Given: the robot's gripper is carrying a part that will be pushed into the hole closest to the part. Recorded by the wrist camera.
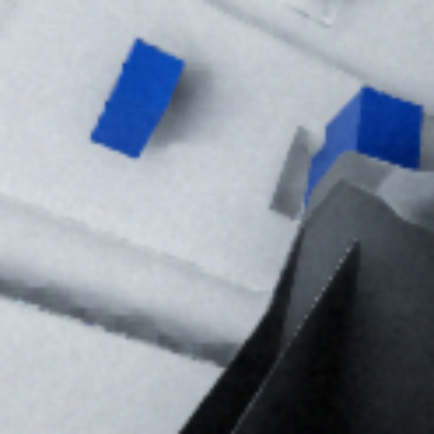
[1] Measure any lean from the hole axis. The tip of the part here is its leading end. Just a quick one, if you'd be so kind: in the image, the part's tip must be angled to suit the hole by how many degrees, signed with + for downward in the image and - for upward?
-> -13°

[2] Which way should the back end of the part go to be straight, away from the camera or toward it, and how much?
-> Toward the camera, 4 degrees.

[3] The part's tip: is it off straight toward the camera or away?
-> Toward, by 4°.

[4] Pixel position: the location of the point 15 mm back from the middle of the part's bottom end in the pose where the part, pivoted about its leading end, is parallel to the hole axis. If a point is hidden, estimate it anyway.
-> (359, 193)

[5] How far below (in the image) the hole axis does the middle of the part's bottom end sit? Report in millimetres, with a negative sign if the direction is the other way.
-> 6

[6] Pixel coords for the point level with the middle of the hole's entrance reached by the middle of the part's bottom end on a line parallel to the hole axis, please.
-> (315, 203)

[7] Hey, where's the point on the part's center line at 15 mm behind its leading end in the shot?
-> (357, 174)

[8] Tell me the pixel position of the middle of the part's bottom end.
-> (325, 201)

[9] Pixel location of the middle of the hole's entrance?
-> (305, 175)

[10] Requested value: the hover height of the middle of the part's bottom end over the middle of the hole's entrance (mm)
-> 5 mm
